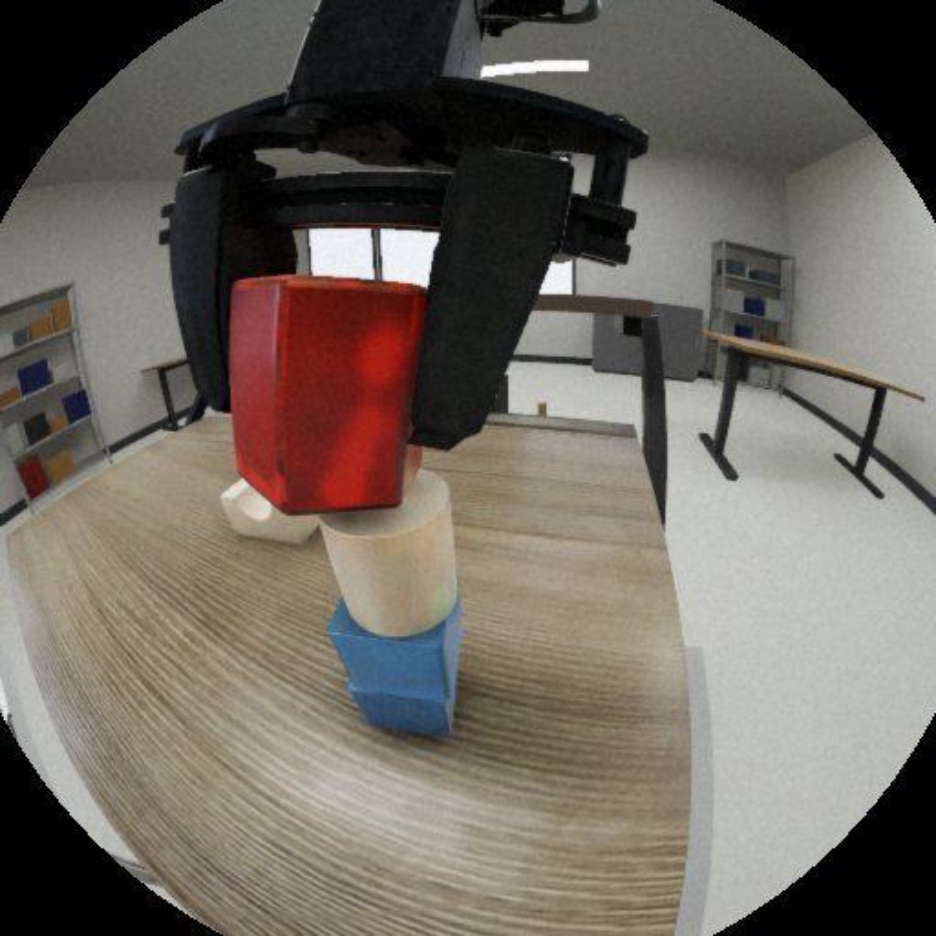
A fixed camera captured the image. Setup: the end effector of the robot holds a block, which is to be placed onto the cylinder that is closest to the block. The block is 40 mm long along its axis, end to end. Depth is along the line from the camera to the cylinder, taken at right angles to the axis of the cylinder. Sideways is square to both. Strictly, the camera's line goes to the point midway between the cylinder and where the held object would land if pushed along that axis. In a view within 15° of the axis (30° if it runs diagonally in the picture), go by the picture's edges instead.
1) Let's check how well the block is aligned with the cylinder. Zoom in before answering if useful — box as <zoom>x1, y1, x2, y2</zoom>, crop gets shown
<zoom>160, 230, 570, 640</zoom>
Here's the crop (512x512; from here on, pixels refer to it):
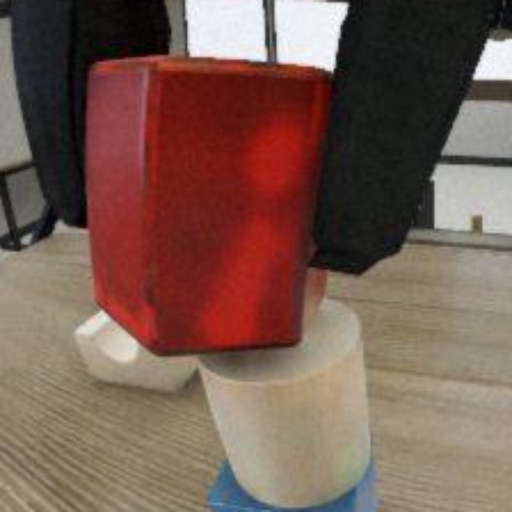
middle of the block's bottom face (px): (212, 302)
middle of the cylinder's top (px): (276, 330)
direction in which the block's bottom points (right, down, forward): [-0.16, 0.90, 0.41]
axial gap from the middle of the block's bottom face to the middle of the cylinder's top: 4.3 mm
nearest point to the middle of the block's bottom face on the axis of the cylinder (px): (272, 308)
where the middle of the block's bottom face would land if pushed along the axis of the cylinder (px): (217, 324)
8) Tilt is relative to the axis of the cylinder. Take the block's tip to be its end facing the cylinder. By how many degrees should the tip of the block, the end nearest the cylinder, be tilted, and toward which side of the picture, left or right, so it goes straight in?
11° to the right
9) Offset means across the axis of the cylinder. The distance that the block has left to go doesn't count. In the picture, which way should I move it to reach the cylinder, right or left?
right
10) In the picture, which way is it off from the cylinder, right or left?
left
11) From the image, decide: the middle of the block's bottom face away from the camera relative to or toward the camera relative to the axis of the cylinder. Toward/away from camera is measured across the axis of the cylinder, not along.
away
